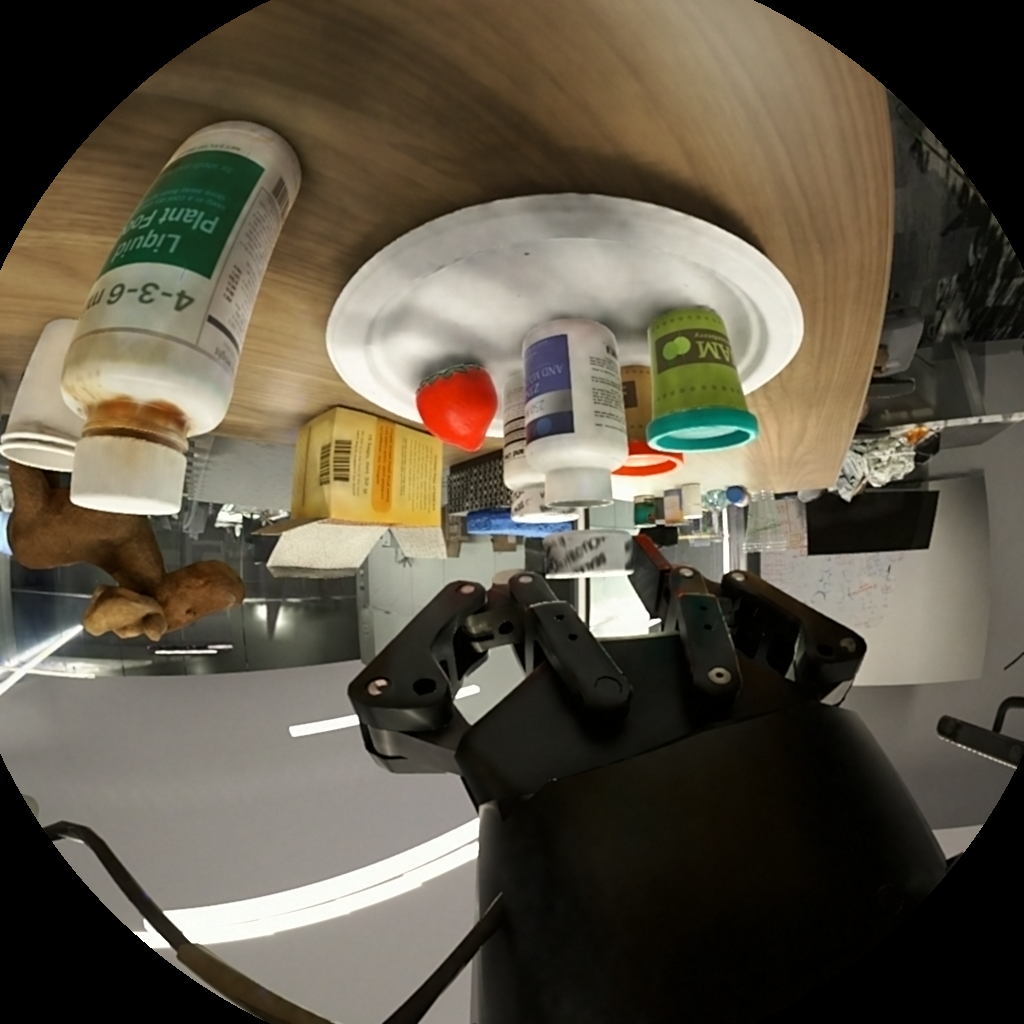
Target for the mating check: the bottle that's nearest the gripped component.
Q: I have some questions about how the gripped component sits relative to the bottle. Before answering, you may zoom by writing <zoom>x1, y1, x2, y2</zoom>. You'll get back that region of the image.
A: <zoom>530, 470, 700, 640</zoom>
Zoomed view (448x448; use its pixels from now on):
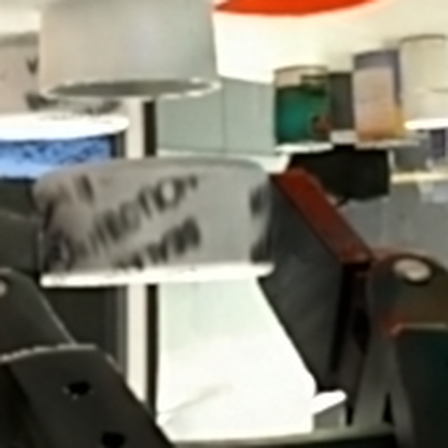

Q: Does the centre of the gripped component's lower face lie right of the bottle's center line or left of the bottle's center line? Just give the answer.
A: Right

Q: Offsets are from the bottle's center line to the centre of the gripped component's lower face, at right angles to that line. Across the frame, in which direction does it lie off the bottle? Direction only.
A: right

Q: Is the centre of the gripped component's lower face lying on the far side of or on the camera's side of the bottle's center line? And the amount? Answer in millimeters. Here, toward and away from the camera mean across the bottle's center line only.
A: Hard to tell from this view: somewhere between 9.0 mm to the camera's side and 8.0 mm to the far side. A closer look or another angle would help.

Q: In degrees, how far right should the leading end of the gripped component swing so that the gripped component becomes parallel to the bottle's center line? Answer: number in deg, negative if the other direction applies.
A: +1.2

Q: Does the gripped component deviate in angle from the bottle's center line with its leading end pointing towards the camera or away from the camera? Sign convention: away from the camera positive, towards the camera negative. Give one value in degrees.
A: +4.7

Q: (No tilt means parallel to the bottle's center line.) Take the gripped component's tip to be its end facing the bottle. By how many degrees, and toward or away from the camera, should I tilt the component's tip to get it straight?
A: 4.7 degrees, toward the camera.
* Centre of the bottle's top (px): [129, 90]
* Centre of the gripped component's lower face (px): [150, 170]
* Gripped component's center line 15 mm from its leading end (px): [154, 262]
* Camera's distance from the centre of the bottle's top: 17.3 cm
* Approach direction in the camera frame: [-0.01, -1.00, 0.10]
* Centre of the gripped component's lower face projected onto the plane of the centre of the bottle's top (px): [148, 87]
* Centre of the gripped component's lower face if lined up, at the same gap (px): [131, 172]
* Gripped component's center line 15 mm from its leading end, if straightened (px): [152, 262]
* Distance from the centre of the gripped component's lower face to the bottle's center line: 4.7 mm
